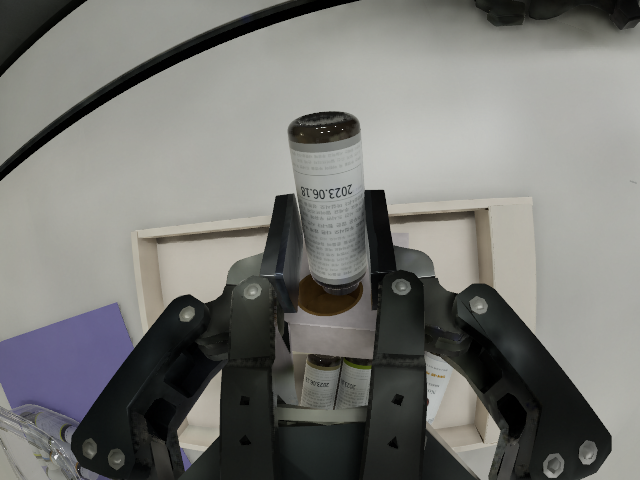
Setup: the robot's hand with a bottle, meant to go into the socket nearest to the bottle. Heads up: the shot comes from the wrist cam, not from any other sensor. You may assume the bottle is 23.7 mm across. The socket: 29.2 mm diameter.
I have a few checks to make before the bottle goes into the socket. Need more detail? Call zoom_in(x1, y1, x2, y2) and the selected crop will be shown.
zoom_in(160, 70, 510, 420)
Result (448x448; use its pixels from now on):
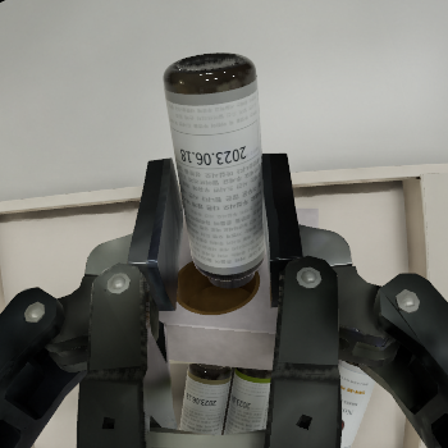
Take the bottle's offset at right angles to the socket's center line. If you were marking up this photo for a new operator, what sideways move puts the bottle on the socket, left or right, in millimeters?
Left, 5.7 mm
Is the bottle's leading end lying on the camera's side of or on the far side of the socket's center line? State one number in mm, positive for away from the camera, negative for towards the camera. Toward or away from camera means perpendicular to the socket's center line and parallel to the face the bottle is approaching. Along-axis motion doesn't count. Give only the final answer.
-8.7
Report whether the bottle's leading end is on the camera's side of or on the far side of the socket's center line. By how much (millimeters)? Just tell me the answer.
camera's side, 8.7 mm
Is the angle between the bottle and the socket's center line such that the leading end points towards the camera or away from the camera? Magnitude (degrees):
0.0°
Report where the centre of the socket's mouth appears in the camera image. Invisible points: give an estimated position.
(215, 282)
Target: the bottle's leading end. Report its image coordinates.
(230, 271)
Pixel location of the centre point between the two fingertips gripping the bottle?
(222, 180)
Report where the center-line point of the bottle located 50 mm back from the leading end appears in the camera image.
(215, 130)
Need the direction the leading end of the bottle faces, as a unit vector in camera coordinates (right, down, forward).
[0.11, 0.82, 0.57]
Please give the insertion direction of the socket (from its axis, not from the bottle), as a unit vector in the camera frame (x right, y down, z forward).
[0.13, 0.81, 0.57]
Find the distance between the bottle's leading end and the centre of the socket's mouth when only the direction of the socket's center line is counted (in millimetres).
12.1 mm
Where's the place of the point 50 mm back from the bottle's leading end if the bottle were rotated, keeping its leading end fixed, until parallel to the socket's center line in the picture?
(212, 131)
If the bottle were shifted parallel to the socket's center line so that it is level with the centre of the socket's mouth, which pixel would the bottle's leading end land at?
(234, 296)
